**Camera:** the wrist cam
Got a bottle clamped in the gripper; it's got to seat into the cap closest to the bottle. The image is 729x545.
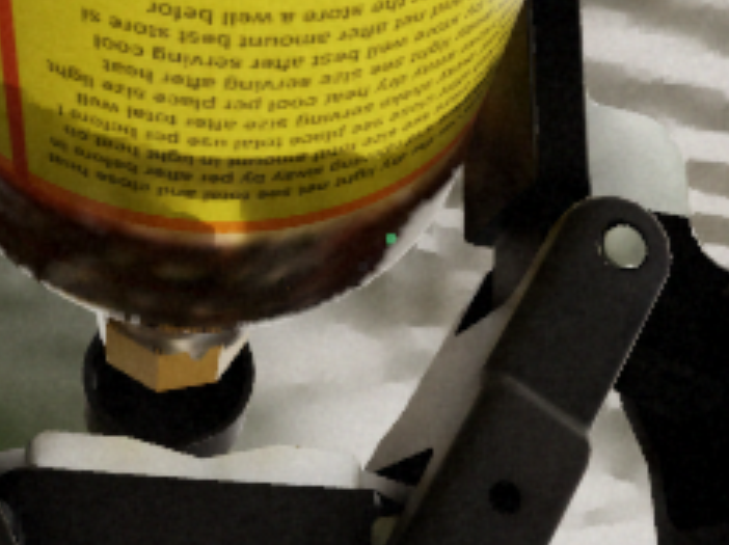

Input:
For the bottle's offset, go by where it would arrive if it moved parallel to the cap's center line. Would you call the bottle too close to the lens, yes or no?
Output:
No
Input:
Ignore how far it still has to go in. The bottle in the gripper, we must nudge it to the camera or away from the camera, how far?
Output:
To the camera, 1.6 mm.
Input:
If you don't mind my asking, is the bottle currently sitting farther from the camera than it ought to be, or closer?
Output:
farther
